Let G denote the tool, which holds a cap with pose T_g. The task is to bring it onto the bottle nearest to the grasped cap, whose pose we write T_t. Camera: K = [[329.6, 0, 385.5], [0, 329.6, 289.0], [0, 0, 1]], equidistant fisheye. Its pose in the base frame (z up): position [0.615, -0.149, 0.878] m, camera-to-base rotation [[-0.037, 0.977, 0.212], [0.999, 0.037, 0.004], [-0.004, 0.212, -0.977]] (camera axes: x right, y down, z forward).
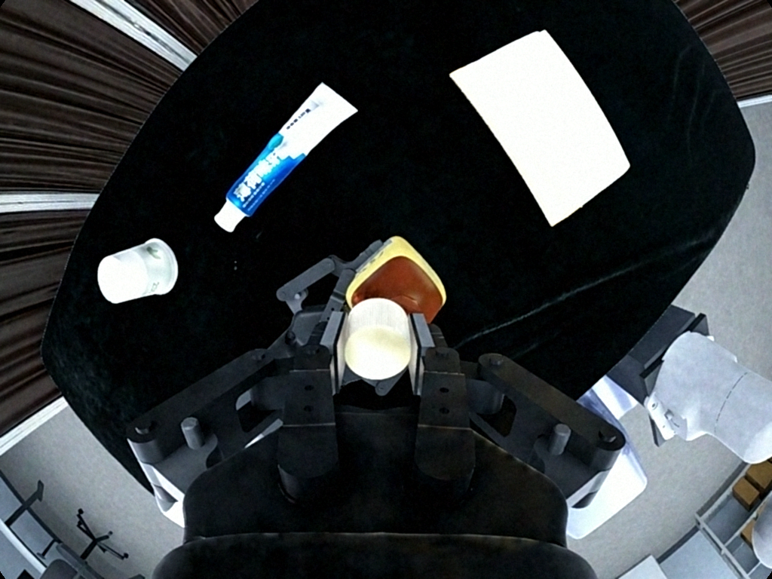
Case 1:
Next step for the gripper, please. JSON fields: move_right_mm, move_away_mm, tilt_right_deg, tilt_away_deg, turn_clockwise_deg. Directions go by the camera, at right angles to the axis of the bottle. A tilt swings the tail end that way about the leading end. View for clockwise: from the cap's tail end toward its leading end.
{"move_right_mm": 12.1, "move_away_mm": 3.5, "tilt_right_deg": 0, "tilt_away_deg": -13, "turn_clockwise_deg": 0}
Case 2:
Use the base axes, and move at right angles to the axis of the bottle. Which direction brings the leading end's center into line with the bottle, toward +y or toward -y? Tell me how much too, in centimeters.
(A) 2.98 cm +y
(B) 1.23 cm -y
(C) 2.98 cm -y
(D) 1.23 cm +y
D
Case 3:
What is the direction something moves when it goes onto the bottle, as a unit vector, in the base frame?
[0.00, 0.00, -1.00]
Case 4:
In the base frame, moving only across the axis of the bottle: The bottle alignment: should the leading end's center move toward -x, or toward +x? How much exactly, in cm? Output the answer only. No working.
+x, 0.26 cm
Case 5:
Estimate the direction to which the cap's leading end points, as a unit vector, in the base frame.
[-0.22, -0.02, -0.97]
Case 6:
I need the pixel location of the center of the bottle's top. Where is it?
[402, 327]
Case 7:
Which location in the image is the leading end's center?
[378, 324]
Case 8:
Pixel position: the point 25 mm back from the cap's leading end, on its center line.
[377, 354]
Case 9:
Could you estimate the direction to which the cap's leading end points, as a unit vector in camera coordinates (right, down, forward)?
[-0.01, -0.43, 0.90]
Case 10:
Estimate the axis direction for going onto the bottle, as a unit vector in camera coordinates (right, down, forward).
[0.00, -0.21, 0.98]
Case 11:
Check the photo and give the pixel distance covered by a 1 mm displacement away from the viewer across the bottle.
1.8
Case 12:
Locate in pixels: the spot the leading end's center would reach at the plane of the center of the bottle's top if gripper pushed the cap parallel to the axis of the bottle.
[378, 322]
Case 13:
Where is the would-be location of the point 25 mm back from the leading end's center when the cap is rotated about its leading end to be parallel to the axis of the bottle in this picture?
[376, 343]
